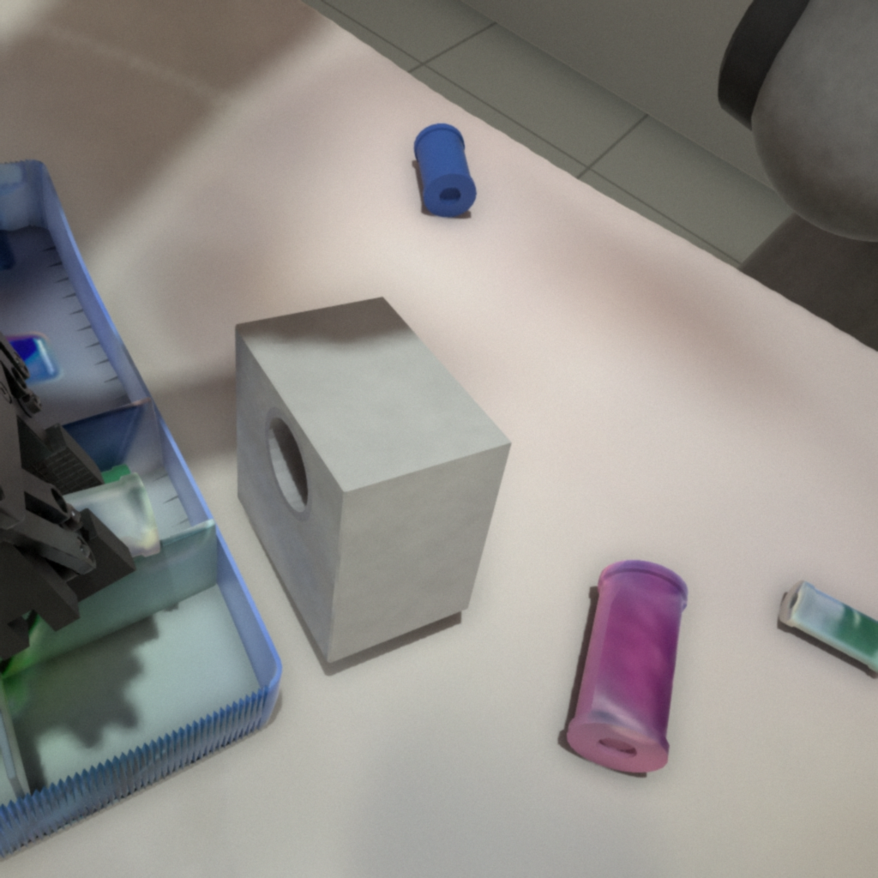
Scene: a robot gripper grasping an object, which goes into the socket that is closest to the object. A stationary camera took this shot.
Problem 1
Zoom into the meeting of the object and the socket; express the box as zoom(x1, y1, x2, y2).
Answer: zoom(0, 300, 340, 640)
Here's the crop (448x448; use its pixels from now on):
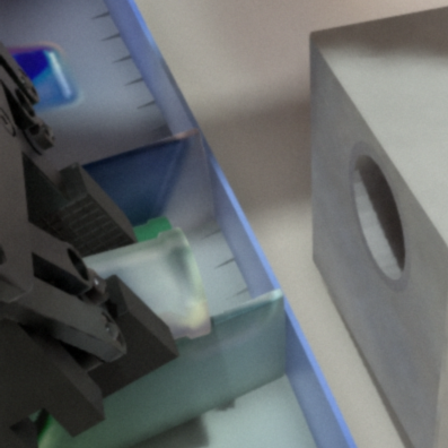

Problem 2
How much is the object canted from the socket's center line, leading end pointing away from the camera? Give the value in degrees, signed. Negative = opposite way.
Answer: -1

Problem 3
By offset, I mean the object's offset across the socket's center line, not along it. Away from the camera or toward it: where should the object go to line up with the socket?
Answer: Toward it

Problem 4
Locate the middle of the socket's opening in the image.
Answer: (378, 217)

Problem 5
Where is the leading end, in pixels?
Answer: (193, 280)

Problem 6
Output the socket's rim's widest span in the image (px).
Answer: 130

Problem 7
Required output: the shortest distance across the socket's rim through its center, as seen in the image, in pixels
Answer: 40

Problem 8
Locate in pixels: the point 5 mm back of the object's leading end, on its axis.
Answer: (163, 289)

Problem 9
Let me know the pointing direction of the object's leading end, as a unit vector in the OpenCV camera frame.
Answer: [0.85, -0.25, 0.45]

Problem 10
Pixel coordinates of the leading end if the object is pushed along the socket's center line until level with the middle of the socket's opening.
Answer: (376, 229)
